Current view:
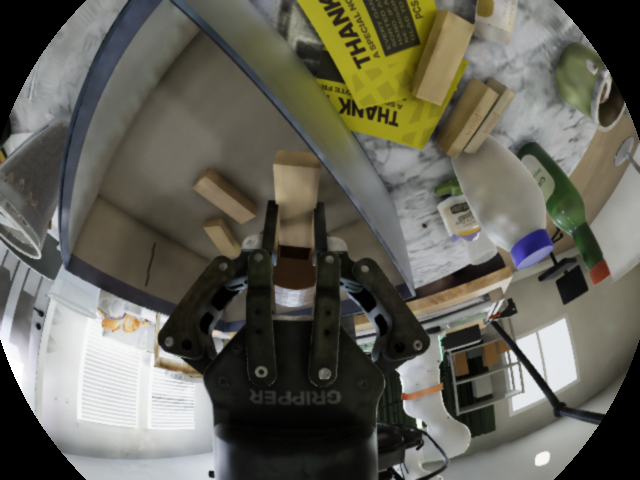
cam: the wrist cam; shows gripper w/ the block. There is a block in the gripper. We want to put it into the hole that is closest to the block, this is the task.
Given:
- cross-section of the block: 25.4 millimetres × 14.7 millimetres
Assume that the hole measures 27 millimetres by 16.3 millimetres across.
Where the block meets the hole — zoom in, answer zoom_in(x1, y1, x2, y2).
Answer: zoom_in(230, 130, 380, 280)
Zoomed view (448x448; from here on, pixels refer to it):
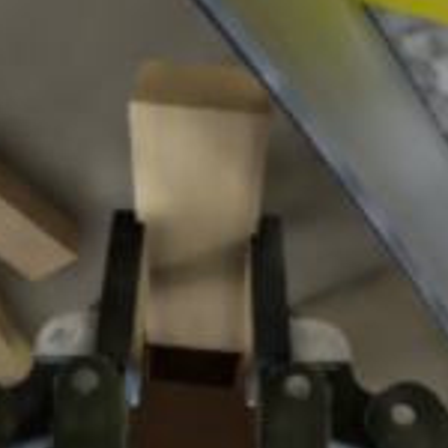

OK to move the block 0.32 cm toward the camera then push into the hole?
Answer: No. Swing the block's tail end 4° right, pivoting on its leading end. Then make that move, and guide it straight in.

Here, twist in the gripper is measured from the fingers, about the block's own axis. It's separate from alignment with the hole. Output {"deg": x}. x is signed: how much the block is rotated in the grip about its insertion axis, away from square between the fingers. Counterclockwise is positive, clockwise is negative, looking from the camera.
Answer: {"deg": -5}
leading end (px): [197, 326]
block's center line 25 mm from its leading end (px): [198, 265]
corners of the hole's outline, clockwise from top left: [150, 329], [245, 340], [242, 389], [143, 378]
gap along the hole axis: 1.14 cm
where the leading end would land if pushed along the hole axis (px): [194, 349]
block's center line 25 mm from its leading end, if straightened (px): [206, 266]
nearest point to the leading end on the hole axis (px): [198, 336]
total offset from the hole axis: 0.32 cm
